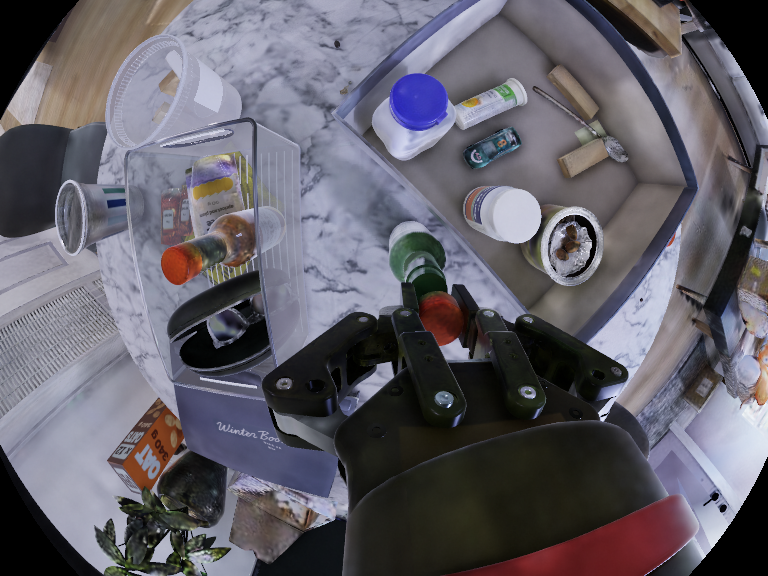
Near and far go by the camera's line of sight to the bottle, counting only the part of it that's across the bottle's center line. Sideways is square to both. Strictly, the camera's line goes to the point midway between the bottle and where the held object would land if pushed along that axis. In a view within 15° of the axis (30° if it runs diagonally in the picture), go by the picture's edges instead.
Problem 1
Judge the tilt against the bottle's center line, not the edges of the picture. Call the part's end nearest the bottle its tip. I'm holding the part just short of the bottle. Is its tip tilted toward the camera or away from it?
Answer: Toward the camera.
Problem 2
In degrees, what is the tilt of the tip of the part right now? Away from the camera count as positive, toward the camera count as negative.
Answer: -5.1°
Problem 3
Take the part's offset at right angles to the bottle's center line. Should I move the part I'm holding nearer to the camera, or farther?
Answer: I should move it nearer.
